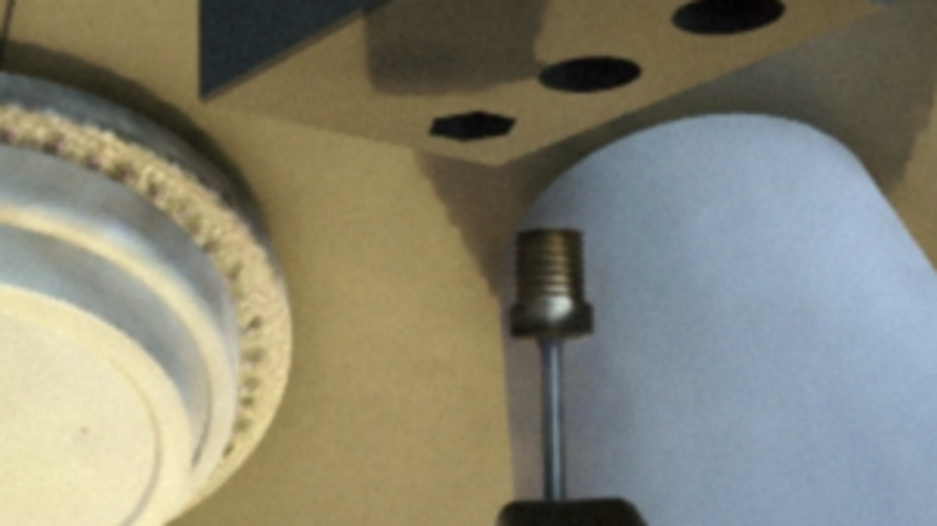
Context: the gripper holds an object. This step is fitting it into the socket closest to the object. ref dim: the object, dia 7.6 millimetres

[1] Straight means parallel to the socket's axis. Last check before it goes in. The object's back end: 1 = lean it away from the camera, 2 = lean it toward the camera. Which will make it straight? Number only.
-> 2
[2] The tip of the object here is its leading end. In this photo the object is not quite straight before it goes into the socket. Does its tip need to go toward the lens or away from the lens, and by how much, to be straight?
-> Away from the lens, 5.8°
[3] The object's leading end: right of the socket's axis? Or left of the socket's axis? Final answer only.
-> left
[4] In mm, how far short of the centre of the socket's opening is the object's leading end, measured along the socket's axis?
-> 16.0 mm
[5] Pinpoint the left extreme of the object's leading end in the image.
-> [512, 236]
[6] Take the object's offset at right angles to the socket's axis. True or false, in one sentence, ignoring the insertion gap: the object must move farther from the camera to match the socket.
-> True, it must move farther from the camera.
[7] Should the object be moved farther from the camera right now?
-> Yes
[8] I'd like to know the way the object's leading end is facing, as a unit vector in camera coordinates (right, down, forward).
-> [0.00, -0.99, 0.13]
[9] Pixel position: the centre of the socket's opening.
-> [589, 75]
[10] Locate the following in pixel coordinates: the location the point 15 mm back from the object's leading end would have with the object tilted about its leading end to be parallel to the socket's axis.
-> [556, 396]
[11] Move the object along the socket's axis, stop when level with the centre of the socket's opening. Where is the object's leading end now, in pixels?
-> [541, 69]
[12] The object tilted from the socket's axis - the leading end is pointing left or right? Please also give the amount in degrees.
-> 1.2° right
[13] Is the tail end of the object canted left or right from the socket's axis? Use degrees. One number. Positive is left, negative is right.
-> +1.2
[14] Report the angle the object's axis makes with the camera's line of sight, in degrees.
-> 80.2
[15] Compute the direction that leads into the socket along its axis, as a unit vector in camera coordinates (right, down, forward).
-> [0.00, -0.97, 0.23]
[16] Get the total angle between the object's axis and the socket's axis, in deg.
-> 5.9
